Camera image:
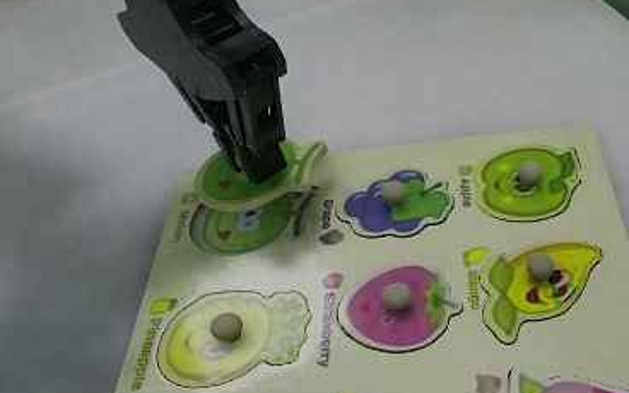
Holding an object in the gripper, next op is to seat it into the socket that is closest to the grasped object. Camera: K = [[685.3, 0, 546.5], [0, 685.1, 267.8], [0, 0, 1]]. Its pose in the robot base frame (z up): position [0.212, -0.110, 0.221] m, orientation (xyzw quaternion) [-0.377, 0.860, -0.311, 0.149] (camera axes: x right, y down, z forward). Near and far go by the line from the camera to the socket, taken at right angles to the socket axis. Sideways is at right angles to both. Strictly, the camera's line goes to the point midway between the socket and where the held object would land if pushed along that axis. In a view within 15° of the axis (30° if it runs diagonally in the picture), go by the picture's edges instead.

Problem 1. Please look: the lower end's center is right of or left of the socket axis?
Right
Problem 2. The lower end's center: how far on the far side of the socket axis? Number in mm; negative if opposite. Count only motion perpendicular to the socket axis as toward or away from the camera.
2.1
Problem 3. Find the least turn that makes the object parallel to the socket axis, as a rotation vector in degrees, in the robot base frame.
[0, -5, 0]
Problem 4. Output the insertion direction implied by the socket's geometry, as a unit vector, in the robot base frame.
[0.00, 0.00, -1.00]
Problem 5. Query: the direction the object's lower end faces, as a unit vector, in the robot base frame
[-0.09, 0.00, -1.00]
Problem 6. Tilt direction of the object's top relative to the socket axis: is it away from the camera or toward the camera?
Away
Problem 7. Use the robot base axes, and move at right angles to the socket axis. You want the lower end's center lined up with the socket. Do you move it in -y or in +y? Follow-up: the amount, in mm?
+y, 11.9 mm
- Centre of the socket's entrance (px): [256, 212]
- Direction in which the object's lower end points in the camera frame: [0.08, 0.70, 0.71]
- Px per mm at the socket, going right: 2.1
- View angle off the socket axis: 50 degrees
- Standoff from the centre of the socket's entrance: 19.9 mm
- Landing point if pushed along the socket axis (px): [278, 201]
